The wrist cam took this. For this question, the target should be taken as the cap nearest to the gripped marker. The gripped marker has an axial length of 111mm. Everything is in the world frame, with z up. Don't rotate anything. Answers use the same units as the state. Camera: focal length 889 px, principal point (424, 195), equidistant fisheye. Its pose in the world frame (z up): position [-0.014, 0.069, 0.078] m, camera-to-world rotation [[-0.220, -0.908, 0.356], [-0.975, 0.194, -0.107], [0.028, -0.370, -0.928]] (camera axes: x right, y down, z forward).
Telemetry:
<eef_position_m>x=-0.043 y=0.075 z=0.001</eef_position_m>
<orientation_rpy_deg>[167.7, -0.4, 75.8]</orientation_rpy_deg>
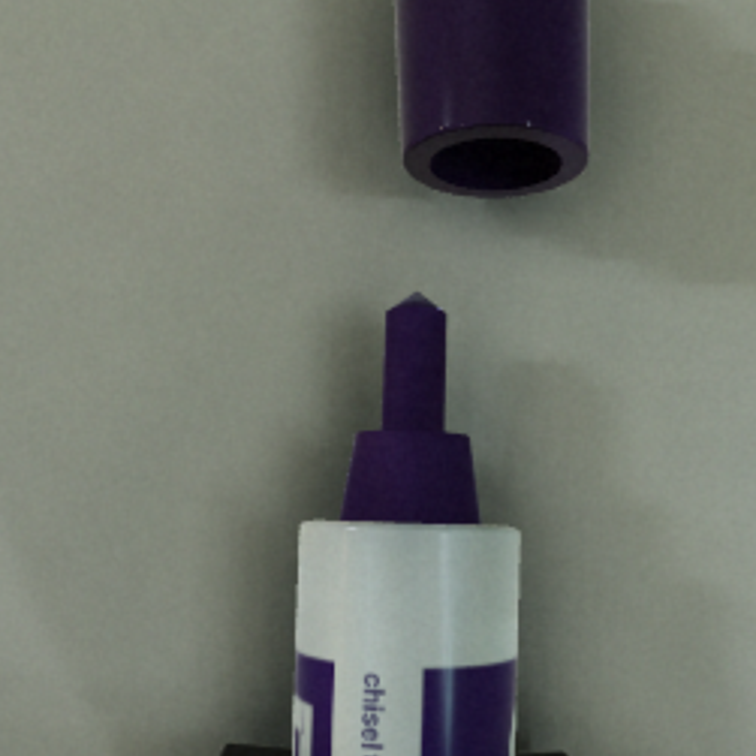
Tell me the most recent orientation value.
[167.7, -0.4, 75.8]
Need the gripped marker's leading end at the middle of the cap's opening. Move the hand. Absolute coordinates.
x=-0.034 y=0.066 z=0.003
